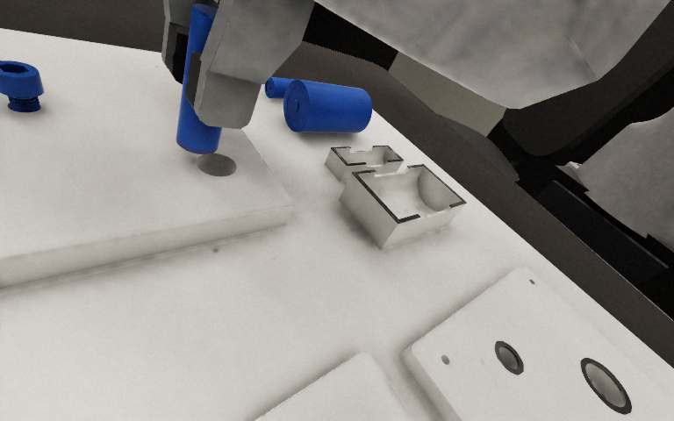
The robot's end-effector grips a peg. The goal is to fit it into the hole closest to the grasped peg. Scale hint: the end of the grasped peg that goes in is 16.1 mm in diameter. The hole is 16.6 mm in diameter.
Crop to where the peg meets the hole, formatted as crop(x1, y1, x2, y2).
crop(120, 80, 250, 210)
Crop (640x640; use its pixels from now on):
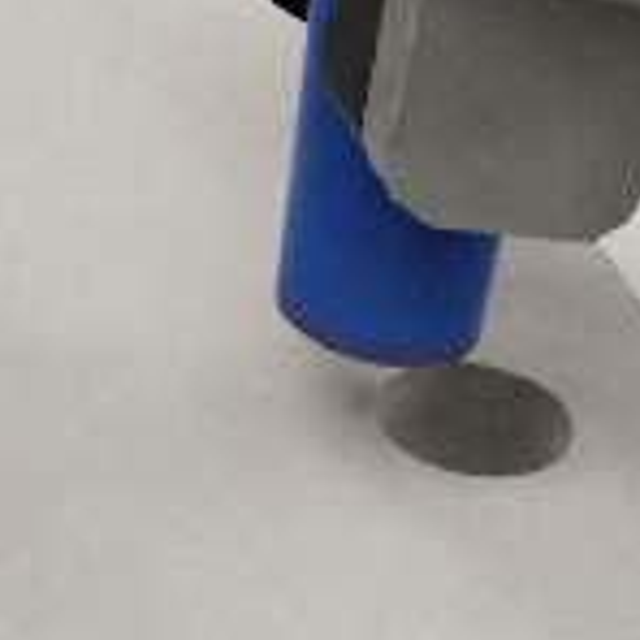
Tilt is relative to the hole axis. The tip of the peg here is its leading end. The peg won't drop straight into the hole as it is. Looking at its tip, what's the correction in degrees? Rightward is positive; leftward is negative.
+3°
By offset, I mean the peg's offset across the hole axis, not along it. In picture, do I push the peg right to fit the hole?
Yes
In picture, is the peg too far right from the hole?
No
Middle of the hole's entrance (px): [476, 416]
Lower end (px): [380, 316]
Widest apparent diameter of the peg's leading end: 211 px
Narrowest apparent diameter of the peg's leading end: 99 px
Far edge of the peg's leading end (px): [387, 269]
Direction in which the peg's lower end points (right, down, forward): [-0.40, 0.72, 0.56]
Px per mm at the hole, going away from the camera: 6.6
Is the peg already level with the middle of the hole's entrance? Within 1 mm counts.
No
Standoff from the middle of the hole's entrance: 8 mm
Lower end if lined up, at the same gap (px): [486, 342]
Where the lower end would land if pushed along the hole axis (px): [374, 392]
